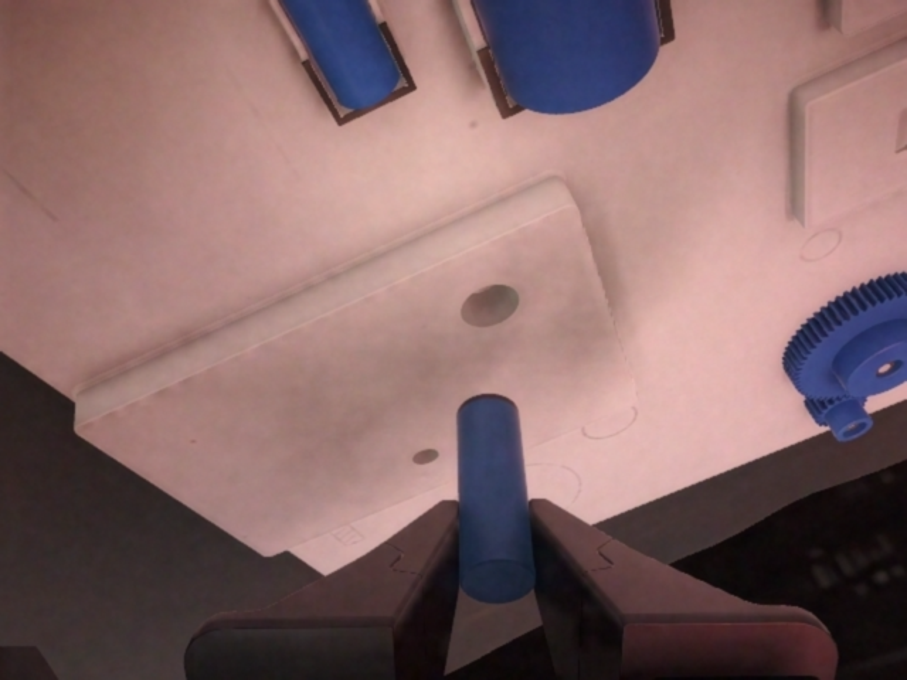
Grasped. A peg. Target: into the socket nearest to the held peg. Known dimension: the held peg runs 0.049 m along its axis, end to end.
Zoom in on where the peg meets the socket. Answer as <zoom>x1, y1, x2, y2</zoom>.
<zoom>220, 170, 710, 660</zoom>
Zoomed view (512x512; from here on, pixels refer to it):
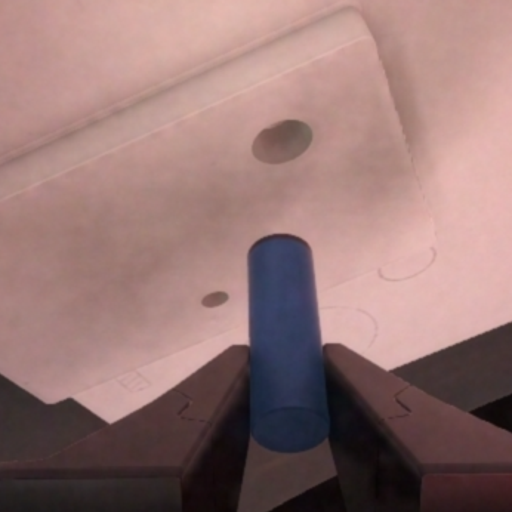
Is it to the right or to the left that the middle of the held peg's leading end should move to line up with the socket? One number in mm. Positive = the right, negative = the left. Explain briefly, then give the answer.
Leading end at [279, 255], socket at [282, 142]
Gap along the axis ≈ 33.0 mm
Pushed straight in, it lands at [246, 158]
Its miss has a component of 39.0 px to the left
Scale that way ≈ 3.73 px/mm
Offset = 39.0 / 3.73 = 10.5 mm
=> 10.5
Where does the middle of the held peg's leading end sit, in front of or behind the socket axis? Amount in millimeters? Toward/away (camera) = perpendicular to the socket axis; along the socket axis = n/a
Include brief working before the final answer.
Leading end at [279, 255], socket at [282, 142]
Gap along the axis ≈ 33.0 mm
Pushed straight in, it lands at [246, 158]
Its miss has a component of 1.8 px away from the viewer
Scale that way ≈ 2.4 px/mm
Offset = 1.8 / 2.4 = 0.8 mm
=> 0.8 mm behind
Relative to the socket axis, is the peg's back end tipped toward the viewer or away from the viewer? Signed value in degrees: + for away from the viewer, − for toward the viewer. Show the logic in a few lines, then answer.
If it were straight, the peg would be seen about 57° from end-on
It's seen about 45° from end-on
Its back end leans 57 - 45 = 12° toward the viewer, so its leading end points away from the viewer
=> -12
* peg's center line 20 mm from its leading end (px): [284, 318]
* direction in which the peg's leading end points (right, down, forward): [-0.01, -0.64, 0.77]
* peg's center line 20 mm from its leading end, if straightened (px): [303, 325]
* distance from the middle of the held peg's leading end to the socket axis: 10.5 mm
